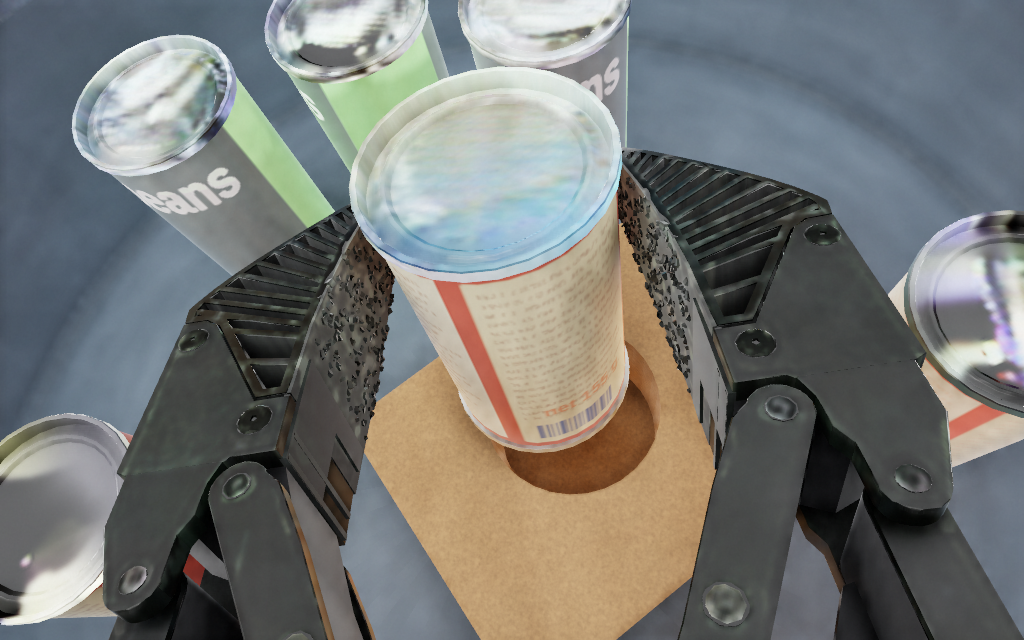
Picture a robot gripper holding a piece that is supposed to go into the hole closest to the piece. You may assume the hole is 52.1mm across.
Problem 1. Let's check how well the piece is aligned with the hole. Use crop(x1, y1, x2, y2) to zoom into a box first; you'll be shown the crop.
crop(250, 90, 730, 570)
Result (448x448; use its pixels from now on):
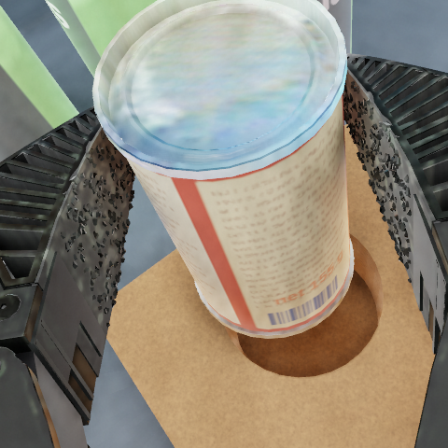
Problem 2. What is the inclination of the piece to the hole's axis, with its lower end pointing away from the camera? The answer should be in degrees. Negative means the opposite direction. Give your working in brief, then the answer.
If it were straight, the piece would be seen about 19° from end-on
It's seen about 28° from end-on
Its top leans 28 - 19 = 9° farther from the camera, so its lower end points closer to the camera
Final answer: -9
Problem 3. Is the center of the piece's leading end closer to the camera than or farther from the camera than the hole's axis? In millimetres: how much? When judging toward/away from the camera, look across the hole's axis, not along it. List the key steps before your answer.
Lower end at (272, 262), hole at (299, 293)
Gap along the axis ≈ 6.0 mm
Pushed straight in, it lands at (274, 268)
Its miss has a component of 31.4 px farther from the camera
Scale that way ≈ 2.97 px/mm
Offset = 31.4 / 2.97 = 10.6 mm
Final answer: 10.6 mm farther
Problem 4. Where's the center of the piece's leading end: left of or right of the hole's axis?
Left
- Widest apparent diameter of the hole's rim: 164 px
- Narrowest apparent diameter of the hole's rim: 158 px
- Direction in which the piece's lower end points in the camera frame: [0.17, 0.51, 0.84]
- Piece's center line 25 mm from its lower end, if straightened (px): (263, 234)
